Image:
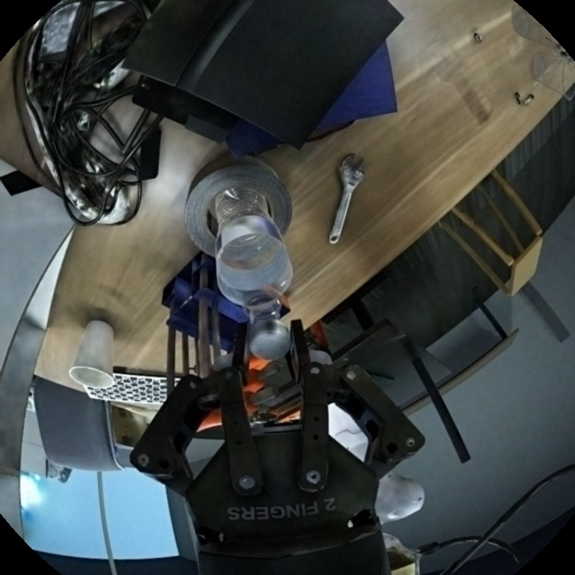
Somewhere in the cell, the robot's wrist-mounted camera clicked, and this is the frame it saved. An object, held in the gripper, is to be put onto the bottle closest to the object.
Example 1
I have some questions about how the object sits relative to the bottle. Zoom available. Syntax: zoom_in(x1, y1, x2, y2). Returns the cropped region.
zoom_in(220, 300, 320, 400)
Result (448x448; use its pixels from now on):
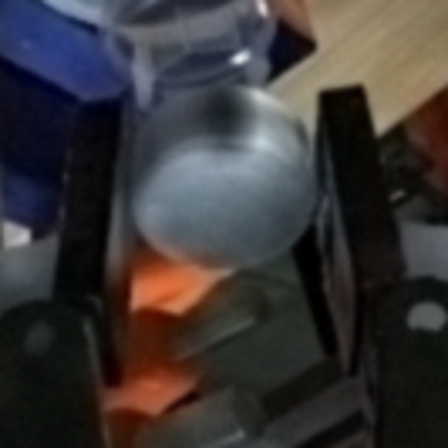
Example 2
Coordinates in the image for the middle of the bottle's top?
x=205, y=87
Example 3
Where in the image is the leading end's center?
x=222, y=155
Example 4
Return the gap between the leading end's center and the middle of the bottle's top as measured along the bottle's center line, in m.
0.016
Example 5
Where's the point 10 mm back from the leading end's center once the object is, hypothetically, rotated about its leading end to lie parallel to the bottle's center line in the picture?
x=237, y=211
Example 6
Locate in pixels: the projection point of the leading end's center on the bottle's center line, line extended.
x=226, y=167
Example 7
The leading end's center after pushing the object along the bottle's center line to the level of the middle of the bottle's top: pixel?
x=201, y=75
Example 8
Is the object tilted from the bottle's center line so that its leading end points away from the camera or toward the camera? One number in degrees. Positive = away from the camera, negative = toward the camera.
16
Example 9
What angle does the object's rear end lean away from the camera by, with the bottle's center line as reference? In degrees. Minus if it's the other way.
-16
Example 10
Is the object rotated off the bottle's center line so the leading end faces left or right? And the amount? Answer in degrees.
8° right
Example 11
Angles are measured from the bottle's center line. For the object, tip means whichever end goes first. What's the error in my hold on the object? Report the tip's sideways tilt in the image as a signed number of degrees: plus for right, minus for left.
8°
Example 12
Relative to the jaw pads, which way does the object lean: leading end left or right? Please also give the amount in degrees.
1° right
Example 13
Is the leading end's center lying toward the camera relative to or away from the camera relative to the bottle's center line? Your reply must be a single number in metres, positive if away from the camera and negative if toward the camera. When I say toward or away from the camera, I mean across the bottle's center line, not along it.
-0.003
